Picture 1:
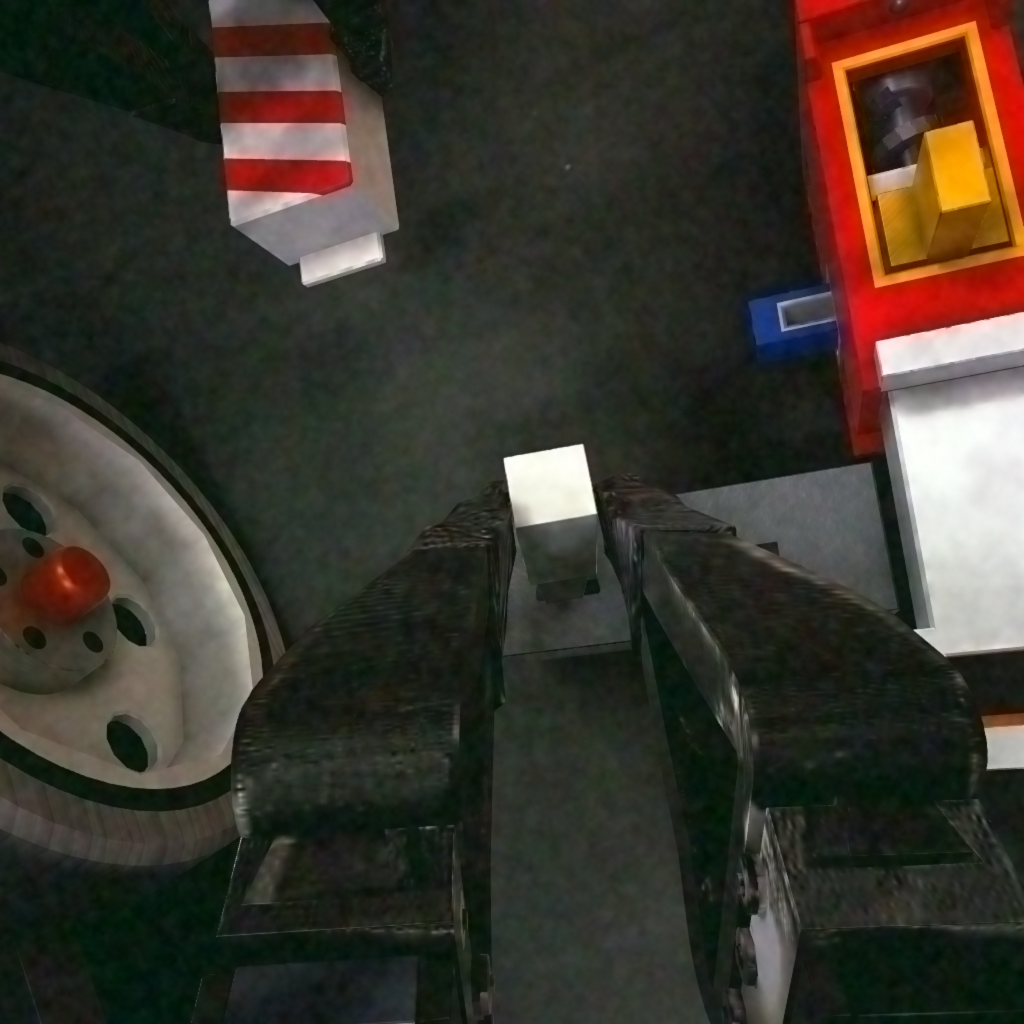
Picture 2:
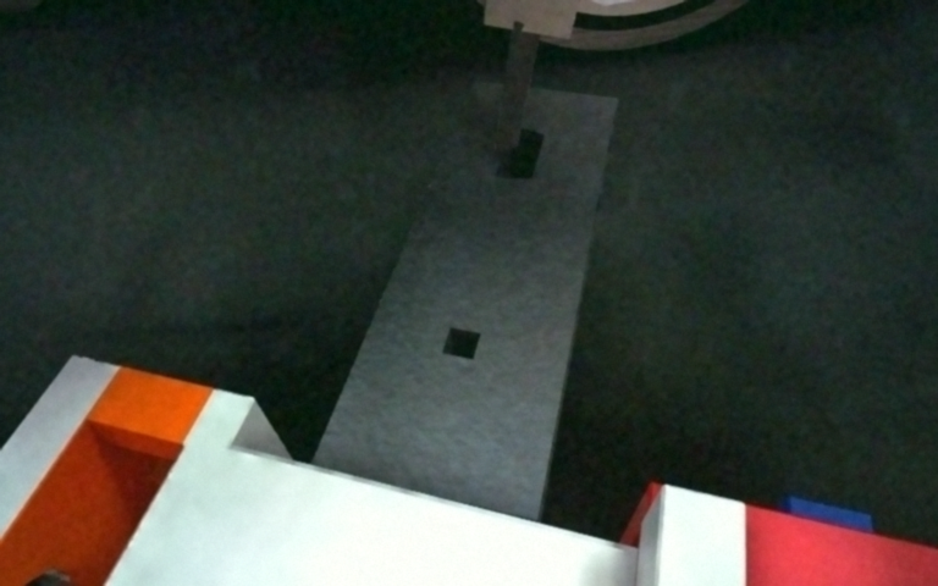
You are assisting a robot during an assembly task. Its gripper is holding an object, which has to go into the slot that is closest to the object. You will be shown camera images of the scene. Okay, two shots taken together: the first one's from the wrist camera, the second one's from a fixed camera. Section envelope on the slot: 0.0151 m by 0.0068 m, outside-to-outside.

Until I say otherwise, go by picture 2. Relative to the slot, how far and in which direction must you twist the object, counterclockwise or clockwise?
Twist it 5° clockwise.
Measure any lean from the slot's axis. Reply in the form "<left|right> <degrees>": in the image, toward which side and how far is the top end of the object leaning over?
right 5
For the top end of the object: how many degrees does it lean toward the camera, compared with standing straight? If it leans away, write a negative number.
+16°
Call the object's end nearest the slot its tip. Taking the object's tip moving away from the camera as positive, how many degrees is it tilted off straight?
16°
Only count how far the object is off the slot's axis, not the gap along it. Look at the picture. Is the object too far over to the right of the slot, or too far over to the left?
left
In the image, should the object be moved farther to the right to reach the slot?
Yes
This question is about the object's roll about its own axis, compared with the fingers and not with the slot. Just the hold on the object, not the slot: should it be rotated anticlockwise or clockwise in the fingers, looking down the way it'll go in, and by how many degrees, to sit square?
Clockwise, 6°
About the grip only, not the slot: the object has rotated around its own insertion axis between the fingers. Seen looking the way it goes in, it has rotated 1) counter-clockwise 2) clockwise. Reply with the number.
1
